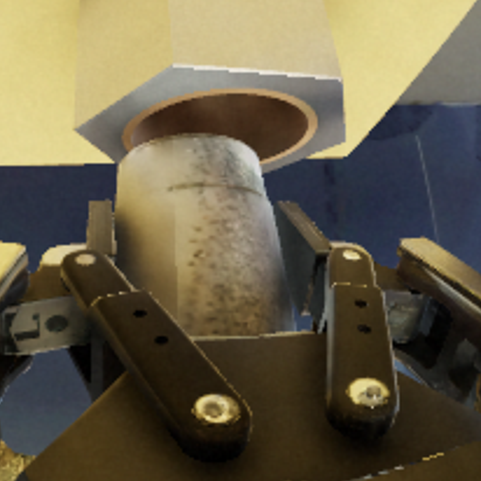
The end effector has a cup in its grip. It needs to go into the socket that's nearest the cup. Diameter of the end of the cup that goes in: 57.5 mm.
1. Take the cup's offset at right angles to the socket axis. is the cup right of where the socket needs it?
no

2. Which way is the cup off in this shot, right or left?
It's off to the left.

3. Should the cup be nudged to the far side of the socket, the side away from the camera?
No

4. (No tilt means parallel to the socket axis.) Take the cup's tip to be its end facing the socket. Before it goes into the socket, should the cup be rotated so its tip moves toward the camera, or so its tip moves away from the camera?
It should be rotated so its tip moves toward the camera.
